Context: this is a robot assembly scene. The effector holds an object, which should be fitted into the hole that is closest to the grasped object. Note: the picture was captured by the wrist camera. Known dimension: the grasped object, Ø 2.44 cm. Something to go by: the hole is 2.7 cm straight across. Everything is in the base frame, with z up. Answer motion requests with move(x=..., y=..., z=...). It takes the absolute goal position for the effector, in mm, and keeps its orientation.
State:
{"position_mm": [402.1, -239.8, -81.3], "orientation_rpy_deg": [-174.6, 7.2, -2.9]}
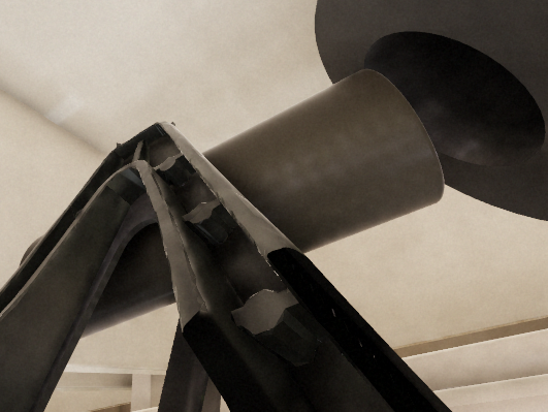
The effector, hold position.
move(x=402.1, y=-239.8, z=-81.3)
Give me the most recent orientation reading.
[-174.6, 7.2, -2.9]
